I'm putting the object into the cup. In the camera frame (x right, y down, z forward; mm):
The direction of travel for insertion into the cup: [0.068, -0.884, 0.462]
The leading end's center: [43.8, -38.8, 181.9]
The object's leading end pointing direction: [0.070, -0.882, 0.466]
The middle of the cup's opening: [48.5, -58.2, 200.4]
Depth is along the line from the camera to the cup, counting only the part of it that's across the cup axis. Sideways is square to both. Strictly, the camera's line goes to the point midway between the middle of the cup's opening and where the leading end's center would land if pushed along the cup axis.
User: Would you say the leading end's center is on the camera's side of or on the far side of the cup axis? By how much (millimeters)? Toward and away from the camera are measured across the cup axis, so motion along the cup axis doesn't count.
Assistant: camera's side, 7.9 mm

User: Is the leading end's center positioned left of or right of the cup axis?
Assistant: left

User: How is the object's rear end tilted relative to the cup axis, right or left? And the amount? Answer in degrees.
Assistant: 0°
